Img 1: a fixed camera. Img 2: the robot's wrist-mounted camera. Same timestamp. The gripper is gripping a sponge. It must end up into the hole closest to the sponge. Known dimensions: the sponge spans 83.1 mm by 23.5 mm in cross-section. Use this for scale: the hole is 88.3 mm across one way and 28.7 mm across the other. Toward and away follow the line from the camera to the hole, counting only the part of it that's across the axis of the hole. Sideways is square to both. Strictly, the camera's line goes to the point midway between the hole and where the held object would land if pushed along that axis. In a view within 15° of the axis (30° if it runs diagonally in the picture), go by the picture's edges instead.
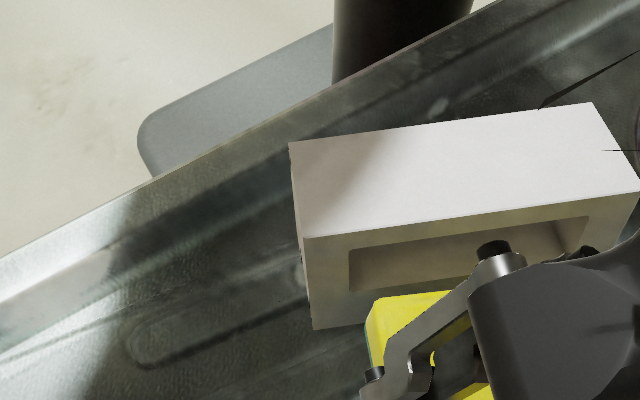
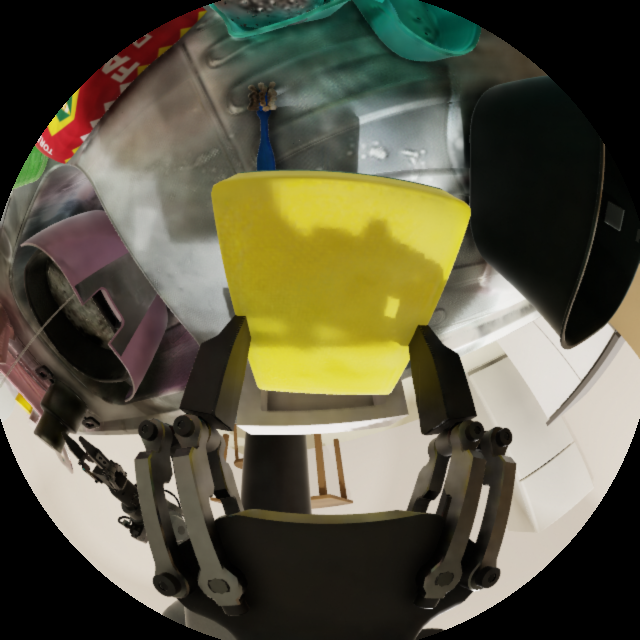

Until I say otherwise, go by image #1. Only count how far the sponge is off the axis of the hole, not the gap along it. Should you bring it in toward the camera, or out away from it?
In toward the camera
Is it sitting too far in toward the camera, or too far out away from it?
Too far out away from it
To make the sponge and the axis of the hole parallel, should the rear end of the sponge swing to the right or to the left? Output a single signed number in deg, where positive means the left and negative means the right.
-3
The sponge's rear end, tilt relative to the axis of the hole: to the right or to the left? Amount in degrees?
3° left
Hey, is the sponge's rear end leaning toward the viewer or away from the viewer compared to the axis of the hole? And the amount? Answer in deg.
10° away
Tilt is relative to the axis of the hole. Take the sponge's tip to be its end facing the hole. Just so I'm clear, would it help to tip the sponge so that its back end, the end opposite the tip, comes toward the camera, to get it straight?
Yes
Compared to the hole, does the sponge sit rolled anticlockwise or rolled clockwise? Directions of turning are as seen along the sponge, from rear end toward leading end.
Clockwise
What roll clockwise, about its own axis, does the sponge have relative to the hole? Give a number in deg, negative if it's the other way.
+6
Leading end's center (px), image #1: [479, 296]
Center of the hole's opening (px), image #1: [465, 255]
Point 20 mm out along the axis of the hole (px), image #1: [482, 301]
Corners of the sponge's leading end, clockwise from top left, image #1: [374, 296], [599, 271], [570, 296], [363, 320]
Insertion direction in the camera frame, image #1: [-0.14, -0.76, 0.63]
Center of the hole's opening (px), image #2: [323, 390]
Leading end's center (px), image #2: [325, 379]
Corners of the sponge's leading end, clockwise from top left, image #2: [265, 360], [384, 365], [389, 395], [258, 390]
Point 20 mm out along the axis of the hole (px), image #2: [326, 380]
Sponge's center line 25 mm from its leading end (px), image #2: [327, 355]
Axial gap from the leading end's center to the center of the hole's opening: 0.0168 m
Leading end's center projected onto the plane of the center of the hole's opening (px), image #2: [323, 387]
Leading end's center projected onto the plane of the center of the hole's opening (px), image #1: [465, 257]
